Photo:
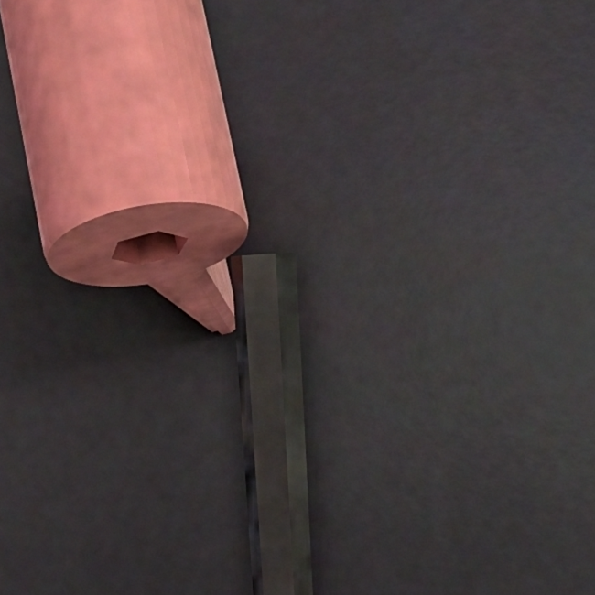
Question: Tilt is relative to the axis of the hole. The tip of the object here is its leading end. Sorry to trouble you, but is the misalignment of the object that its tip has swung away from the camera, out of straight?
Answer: No

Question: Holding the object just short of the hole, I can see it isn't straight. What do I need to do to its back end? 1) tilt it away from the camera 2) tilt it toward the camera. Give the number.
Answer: 2

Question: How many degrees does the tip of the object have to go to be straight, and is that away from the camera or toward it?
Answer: 20°, away from the camera

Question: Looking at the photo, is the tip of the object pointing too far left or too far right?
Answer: It's pointing too far right.

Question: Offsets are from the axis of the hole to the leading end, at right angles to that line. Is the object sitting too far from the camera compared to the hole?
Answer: Yes

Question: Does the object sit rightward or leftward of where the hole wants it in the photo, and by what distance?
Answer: Rightward, 9.1 mm
